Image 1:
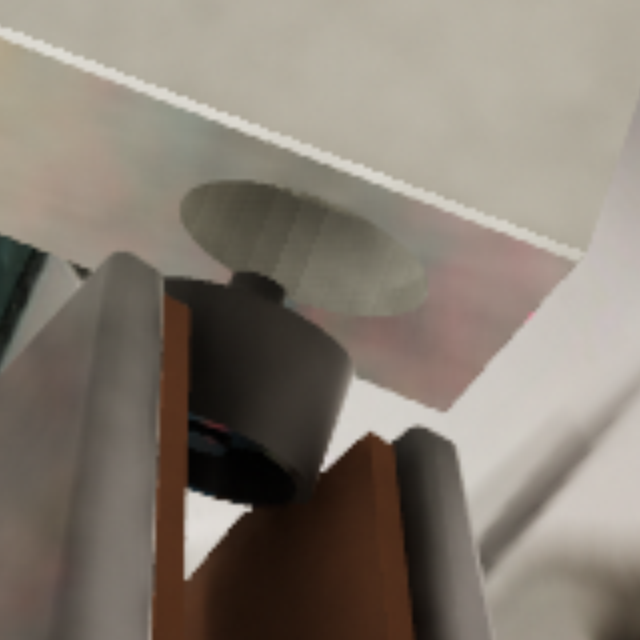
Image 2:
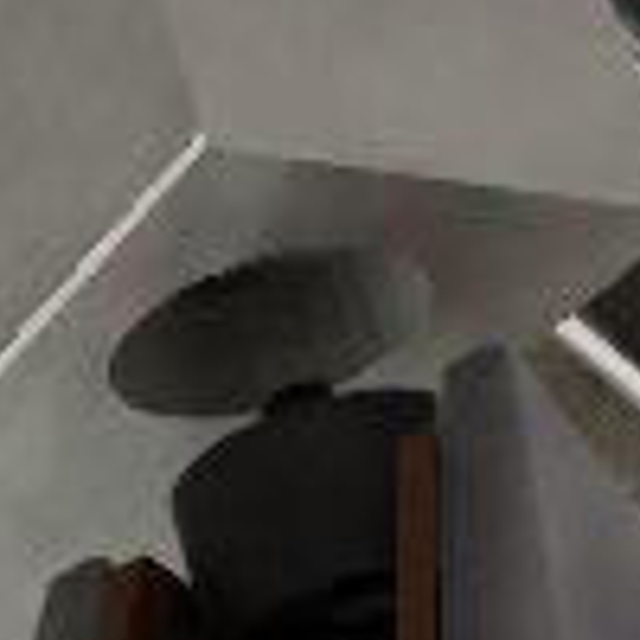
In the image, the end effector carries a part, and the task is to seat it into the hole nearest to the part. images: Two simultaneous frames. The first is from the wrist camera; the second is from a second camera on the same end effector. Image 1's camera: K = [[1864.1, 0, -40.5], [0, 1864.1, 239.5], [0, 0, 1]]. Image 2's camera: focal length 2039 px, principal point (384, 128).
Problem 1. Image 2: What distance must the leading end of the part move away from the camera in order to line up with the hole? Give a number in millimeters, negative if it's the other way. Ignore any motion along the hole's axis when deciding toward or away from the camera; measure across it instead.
-3

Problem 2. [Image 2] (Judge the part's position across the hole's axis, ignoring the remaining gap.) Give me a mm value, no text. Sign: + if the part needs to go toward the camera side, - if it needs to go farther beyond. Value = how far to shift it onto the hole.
3
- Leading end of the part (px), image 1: (258, 285)
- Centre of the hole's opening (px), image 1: (301, 251)
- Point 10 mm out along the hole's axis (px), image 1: (250, 380)
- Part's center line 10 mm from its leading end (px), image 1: (209, 415)
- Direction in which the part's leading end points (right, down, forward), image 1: [0.38, -0.85, 0.35]
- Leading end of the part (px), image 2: (297, 399)
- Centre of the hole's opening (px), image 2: (272, 337)
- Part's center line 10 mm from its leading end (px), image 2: (351, 571)
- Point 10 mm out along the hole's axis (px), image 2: (324, 509)
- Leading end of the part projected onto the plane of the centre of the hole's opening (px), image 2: (284, 356)
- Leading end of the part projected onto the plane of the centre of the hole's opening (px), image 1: (272, 252)

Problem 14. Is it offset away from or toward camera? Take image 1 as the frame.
Away

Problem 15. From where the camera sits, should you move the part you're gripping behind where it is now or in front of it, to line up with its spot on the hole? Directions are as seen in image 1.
In front
